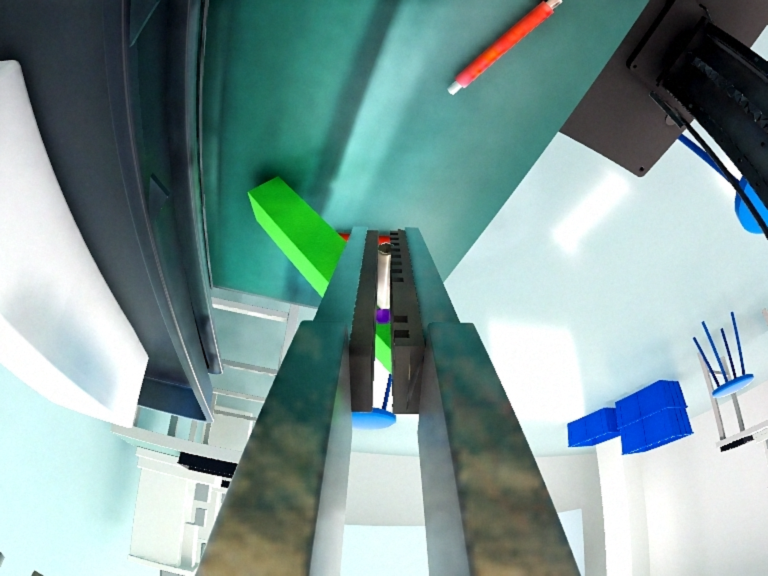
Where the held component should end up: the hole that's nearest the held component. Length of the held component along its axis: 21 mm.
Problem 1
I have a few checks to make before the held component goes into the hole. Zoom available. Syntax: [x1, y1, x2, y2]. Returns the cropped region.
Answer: [300, 210, 480, 390]
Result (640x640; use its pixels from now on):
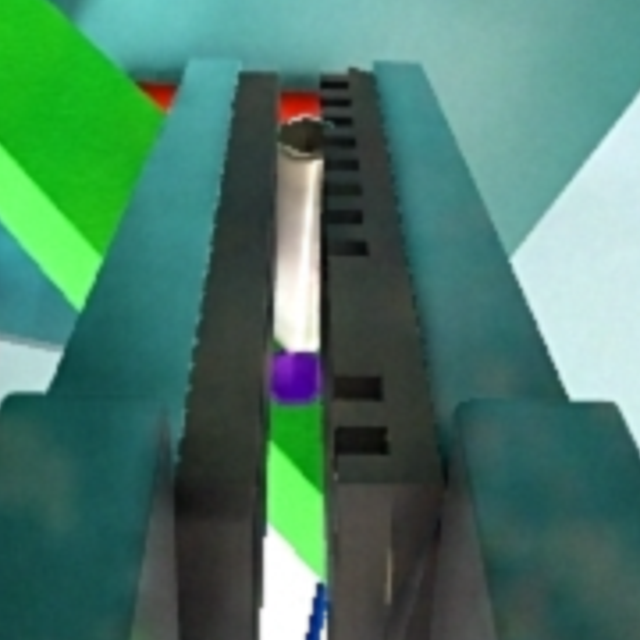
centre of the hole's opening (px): (294, 376)
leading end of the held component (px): (301, 331)
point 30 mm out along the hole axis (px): (299, 149)
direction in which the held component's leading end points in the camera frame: [-0.01, 0.61, 0.79]
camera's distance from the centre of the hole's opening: 11.5 cm
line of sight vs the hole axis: 30.6°
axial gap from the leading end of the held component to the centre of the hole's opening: 14.5 mm
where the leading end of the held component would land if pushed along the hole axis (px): (298, 424)
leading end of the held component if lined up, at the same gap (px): (296, 280)
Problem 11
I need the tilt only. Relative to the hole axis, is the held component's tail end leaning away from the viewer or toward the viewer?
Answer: away
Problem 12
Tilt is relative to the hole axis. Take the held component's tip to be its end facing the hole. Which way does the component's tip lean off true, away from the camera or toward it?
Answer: Toward
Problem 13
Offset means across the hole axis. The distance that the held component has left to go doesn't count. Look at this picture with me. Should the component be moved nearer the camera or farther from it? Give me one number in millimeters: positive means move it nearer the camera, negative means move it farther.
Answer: -4.7 mm
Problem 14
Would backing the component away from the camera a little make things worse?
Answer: No
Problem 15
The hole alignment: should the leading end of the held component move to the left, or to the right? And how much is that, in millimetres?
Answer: left, 0.5 mm
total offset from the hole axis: 4.7 mm
